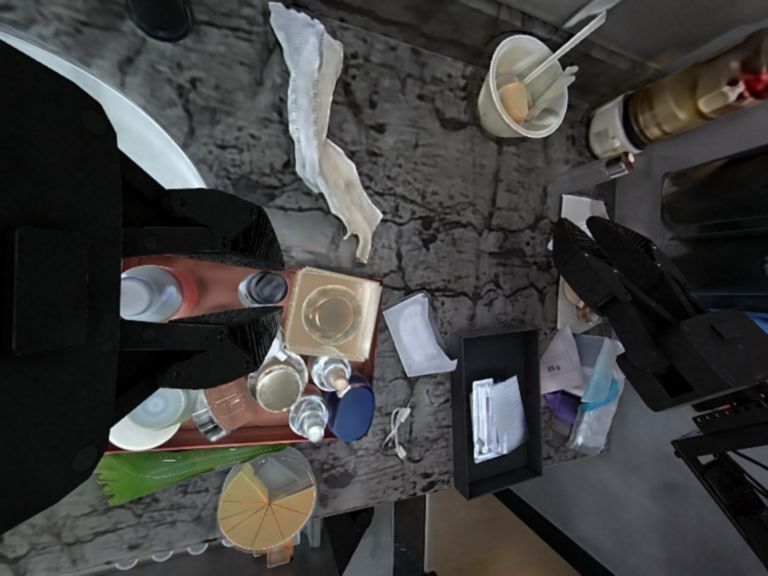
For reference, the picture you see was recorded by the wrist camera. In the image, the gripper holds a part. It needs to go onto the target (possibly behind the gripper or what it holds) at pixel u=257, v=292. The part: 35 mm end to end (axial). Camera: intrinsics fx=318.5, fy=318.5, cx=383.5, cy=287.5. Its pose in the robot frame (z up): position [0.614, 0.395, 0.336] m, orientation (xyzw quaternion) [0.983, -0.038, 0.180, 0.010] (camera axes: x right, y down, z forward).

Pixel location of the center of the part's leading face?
(261, 287)
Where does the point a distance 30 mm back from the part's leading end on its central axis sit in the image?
(270, 288)
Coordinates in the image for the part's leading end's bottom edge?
(261, 303)
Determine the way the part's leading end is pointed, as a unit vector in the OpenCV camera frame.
[-0.50, -0.02, 0.87]
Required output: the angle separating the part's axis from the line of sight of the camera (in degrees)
9 degrees
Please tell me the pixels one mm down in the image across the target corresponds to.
1.5
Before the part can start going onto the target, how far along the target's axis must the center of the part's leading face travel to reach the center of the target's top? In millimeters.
Unclear from nearly end-on: roughly 0 to 20 mm. A look from the side would settle it.
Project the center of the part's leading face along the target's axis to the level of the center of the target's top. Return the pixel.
(262, 287)
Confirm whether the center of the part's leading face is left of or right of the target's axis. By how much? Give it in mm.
Right, 2.7 mm
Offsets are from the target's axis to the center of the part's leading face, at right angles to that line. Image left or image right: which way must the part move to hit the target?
Image left
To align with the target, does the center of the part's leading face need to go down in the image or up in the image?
Down
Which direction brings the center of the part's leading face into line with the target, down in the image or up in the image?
Down
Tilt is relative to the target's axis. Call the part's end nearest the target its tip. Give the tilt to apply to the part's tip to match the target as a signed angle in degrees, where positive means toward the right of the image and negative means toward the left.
+9°
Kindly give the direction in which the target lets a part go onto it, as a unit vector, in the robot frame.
[0.00, 0.00, -1.00]
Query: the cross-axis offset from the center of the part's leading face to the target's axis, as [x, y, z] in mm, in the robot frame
[-2.9, -3.5, 0.0]
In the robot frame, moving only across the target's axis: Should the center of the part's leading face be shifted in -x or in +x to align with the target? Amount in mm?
-x, 2.9 mm
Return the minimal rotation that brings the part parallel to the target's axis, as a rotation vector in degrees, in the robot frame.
[-1, -9, 0]
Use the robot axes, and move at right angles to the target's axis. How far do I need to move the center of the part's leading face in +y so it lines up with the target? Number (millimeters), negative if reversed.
-3.5
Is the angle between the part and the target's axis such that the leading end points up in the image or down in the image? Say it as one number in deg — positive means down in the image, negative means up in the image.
-1
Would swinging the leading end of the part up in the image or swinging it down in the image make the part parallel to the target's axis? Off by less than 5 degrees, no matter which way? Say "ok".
ok
